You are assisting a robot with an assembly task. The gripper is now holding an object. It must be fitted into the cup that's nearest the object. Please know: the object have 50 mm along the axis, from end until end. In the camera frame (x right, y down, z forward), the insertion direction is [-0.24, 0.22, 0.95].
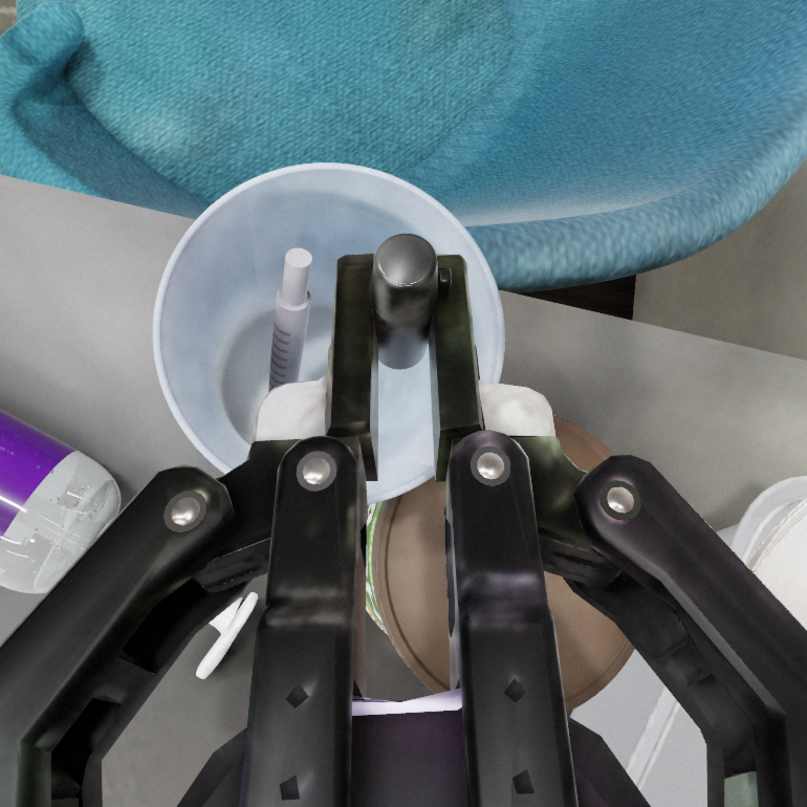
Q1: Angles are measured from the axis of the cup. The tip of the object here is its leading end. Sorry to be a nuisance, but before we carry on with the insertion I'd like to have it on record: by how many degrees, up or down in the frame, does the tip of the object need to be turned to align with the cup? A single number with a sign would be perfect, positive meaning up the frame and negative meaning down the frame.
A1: +5°
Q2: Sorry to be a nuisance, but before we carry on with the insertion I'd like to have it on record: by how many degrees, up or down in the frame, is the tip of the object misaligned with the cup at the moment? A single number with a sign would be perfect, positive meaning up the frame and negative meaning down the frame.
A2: -5°
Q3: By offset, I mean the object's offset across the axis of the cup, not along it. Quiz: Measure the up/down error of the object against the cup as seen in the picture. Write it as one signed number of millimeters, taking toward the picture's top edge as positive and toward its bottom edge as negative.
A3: -8.6 mm
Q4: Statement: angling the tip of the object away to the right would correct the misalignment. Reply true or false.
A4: false
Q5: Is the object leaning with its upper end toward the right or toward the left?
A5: Its upper end is leaning toward the left.
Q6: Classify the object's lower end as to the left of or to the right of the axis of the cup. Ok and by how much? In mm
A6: Right, 10.5 mm
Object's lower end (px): (399, 342)
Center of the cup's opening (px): (339, 326)
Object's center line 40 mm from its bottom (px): (404, 280)
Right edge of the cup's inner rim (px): (499, 334)
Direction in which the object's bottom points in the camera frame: [-0.05, 0.31, 0.95]
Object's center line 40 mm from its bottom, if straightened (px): (447, 300)
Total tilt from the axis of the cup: 12°
